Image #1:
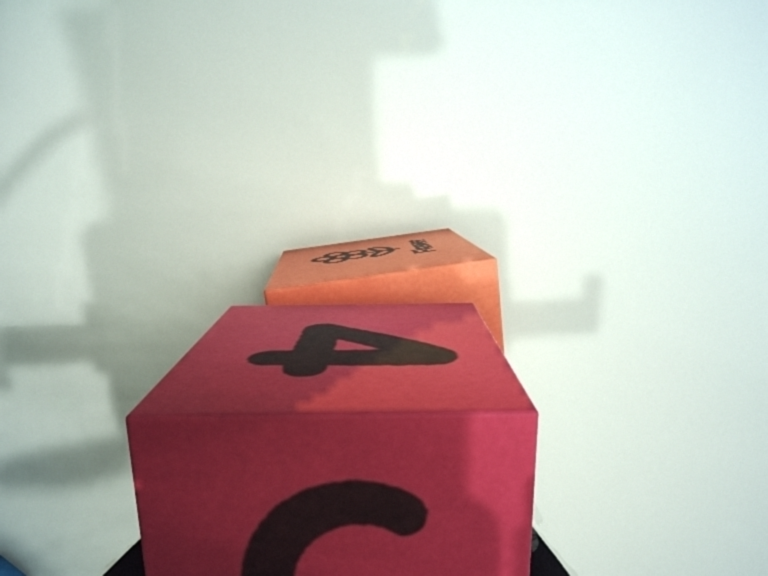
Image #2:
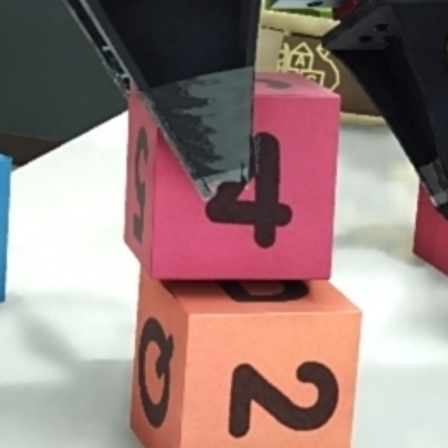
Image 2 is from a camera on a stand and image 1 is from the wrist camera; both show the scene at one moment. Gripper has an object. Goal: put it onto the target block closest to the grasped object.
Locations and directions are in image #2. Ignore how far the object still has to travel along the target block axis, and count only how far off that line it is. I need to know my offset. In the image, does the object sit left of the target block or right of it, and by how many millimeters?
Left of it, 7.4 mm
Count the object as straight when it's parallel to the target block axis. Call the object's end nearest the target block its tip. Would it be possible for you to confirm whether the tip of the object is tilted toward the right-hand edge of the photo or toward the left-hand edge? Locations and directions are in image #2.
It is tilted toward the right-hand edge.
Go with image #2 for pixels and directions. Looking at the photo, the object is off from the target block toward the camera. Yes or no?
No
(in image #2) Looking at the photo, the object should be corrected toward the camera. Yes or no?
Yes
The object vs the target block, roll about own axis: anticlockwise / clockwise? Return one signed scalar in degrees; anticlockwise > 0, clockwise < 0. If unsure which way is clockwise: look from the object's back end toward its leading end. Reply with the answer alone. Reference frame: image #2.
-6
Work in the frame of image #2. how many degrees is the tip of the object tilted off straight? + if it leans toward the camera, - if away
+5°
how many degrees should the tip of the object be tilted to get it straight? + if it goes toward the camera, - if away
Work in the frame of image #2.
-5°
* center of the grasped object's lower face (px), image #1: (354, 414)
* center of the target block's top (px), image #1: (395, 381)
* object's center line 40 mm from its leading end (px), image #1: (343, 537)
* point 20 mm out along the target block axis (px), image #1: (407, 422)
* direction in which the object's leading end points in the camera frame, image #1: [-0.01, -0.24, 0.97]
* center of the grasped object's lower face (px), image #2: (223, 260)
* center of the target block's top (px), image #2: (248, 284)
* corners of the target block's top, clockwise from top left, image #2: (138, 259), (303, 256), (364, 310), (188, 315)
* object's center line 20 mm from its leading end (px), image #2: (226, 190)
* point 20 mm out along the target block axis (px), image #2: (253, 214)
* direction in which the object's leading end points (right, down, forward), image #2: [-0.03, 0.98, 0.18]
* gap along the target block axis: 0.0039 m
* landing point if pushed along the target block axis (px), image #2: (222, 274)
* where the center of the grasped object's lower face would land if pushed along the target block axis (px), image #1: (354, 407)
